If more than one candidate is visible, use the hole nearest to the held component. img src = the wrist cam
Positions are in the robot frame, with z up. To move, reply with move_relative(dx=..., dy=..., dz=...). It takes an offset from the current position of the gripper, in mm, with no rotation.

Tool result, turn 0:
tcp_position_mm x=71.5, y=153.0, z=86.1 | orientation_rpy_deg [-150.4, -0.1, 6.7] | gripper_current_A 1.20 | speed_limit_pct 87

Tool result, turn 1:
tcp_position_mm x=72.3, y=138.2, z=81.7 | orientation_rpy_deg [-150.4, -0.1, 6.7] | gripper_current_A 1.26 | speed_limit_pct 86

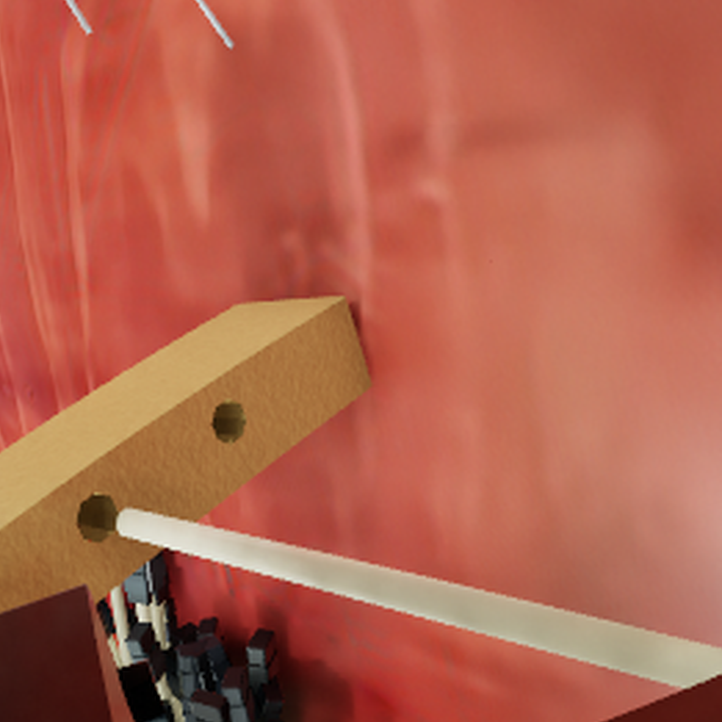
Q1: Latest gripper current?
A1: 1.26 A
